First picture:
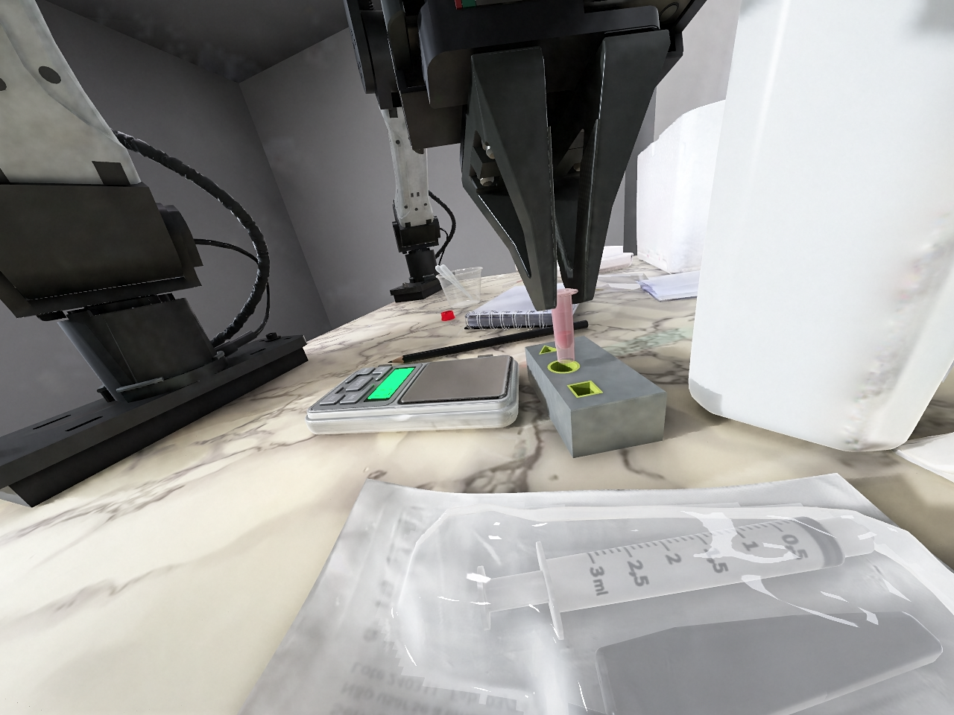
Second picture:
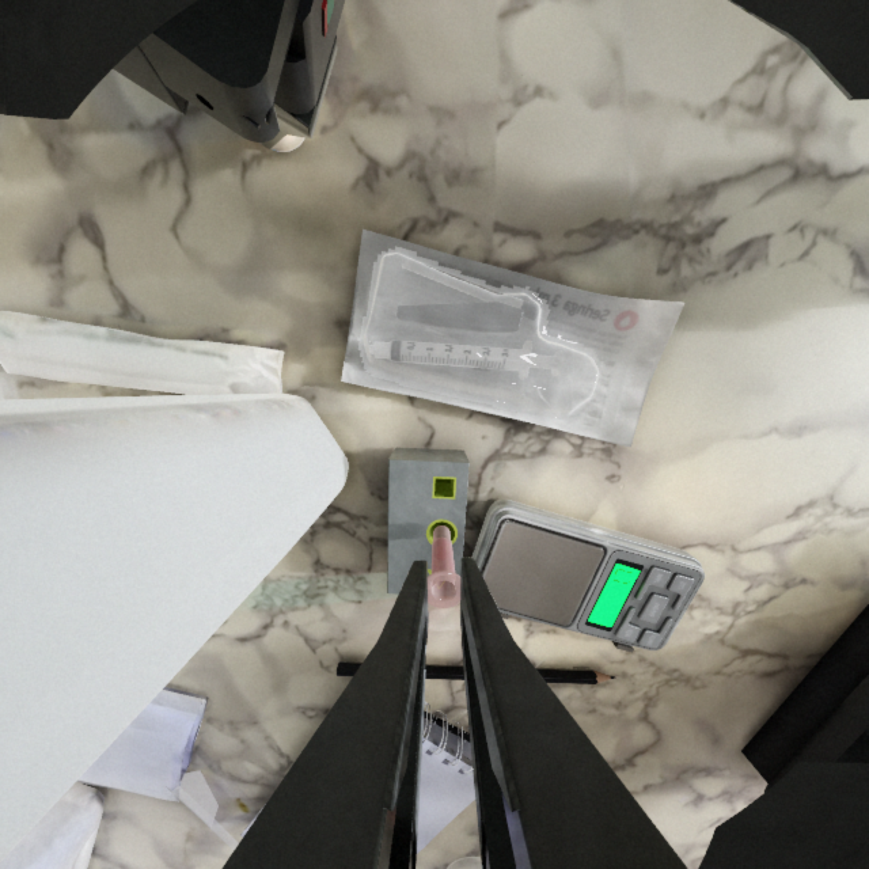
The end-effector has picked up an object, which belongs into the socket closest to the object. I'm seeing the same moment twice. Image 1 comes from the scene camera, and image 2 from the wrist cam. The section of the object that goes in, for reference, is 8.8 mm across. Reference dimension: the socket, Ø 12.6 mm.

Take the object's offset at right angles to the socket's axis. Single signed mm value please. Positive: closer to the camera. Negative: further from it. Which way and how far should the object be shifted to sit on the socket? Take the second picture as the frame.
-3.3

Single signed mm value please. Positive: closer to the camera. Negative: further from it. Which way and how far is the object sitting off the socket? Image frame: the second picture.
3.3

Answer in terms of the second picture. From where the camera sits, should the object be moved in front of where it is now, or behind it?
behind

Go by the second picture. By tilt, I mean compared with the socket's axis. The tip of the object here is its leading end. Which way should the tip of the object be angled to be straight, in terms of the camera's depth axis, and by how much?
Away from the camera, 4°

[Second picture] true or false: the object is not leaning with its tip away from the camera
true

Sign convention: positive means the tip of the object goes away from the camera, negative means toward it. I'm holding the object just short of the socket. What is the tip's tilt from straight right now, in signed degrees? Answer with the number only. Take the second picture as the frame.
-4
